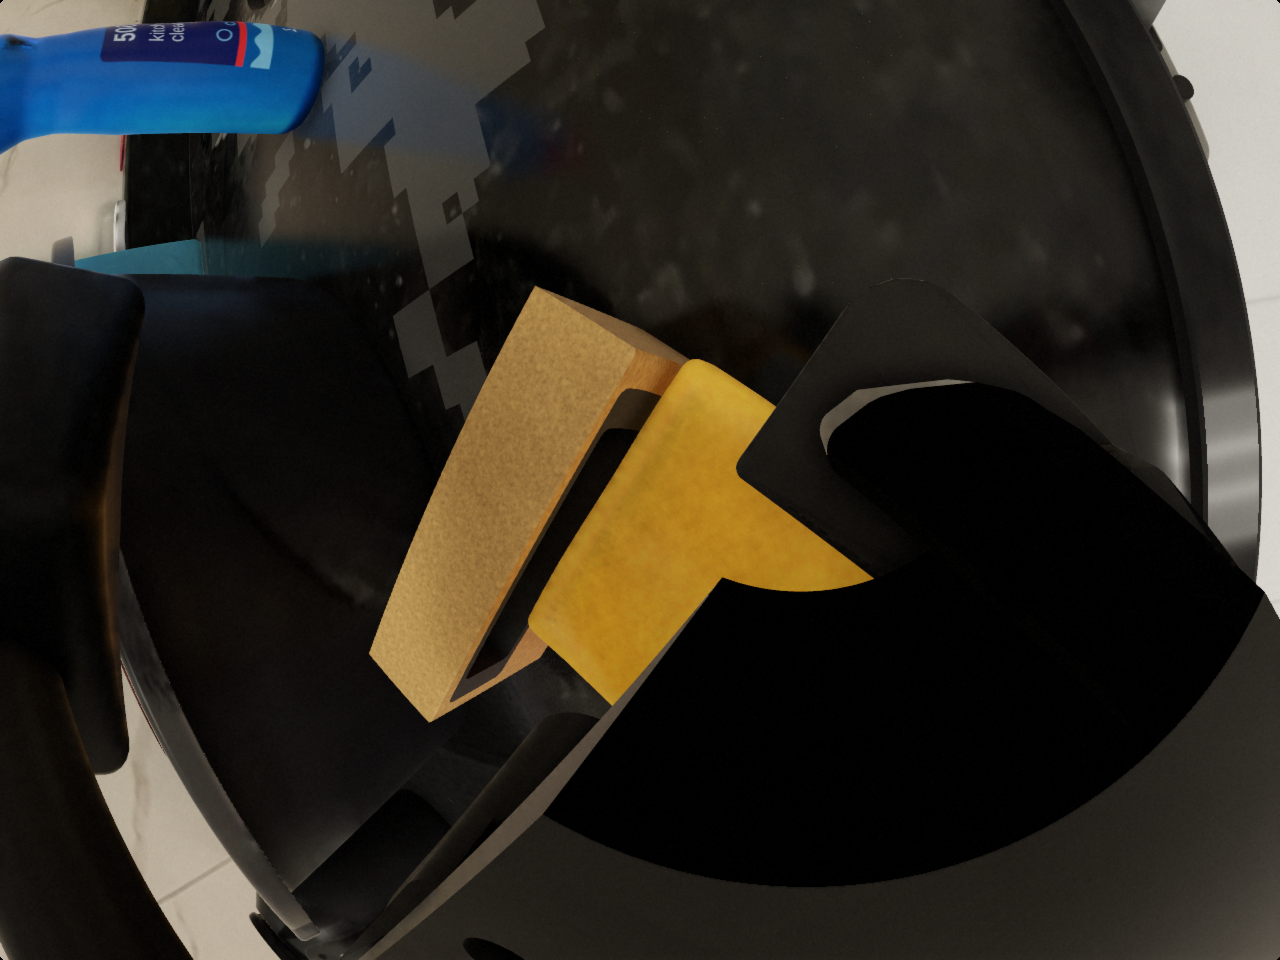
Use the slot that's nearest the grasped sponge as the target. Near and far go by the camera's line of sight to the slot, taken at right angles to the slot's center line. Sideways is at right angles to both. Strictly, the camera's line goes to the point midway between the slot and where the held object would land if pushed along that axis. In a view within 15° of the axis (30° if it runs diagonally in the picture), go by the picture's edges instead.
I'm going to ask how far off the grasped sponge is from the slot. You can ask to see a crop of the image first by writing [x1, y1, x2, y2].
[370, 130, 1050, 810]
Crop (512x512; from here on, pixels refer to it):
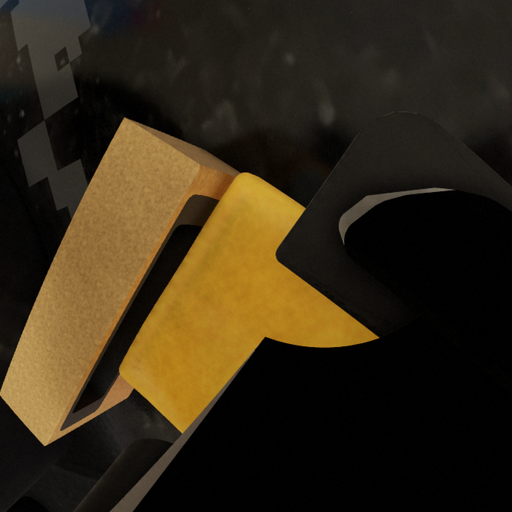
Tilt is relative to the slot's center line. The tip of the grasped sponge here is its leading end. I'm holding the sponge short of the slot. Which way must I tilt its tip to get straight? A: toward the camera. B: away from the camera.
A
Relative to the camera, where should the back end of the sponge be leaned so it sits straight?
Away from the camera
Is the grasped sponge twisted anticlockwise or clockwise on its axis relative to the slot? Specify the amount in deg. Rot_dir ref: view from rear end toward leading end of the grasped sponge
1.3° clockwise
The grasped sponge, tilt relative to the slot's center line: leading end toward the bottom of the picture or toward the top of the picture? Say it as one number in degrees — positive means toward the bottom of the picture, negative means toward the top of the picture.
-1.6
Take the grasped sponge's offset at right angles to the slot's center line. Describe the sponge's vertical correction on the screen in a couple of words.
Move it down
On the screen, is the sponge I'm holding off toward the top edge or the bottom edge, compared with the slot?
top
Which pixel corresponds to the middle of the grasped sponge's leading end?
[183, 277]
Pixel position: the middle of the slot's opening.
[133, 327]
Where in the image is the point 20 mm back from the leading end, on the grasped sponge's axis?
[230, 315]
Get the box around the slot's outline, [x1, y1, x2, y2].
[69, 224, 207, 415]
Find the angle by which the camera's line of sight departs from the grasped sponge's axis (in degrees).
68.6
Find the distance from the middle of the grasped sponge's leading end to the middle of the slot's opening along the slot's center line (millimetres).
3.1
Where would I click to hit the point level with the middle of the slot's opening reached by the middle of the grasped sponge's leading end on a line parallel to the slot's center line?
[176, 271]
